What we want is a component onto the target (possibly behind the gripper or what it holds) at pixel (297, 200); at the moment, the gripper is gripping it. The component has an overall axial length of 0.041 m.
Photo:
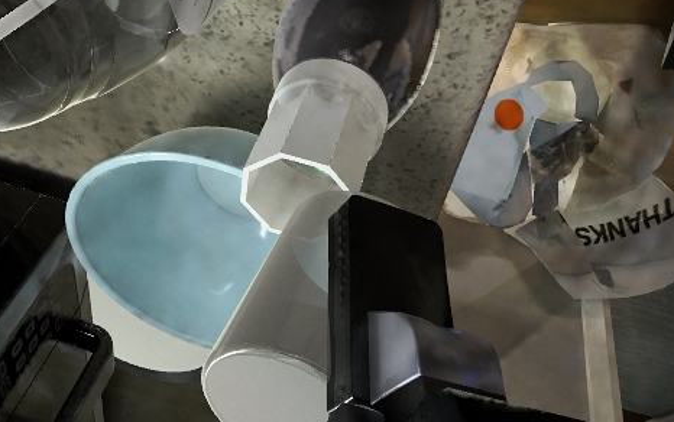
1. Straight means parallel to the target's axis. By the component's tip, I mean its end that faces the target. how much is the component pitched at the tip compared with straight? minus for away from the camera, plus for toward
-3°
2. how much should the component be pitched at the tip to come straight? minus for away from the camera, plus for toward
+3°
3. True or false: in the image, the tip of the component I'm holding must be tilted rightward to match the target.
False
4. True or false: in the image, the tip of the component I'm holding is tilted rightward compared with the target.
True
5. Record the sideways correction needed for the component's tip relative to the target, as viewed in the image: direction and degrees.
Left, 9°
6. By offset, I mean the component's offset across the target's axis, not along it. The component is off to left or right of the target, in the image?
Right
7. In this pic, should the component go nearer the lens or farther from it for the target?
Farther
